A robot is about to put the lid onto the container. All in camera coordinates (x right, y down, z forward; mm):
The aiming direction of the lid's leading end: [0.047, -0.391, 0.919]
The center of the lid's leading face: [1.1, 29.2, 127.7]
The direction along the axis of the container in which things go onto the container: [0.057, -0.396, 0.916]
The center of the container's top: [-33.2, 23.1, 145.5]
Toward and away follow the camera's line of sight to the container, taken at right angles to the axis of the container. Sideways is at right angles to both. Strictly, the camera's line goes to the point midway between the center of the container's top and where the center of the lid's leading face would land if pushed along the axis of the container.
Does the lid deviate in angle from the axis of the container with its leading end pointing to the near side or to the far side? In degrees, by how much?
0°
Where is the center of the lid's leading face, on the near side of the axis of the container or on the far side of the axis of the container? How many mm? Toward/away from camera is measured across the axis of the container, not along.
11.1 mm to the near side
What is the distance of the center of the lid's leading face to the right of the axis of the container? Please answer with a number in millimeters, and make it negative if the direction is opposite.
33.5
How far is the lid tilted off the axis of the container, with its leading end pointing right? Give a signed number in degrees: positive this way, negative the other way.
0
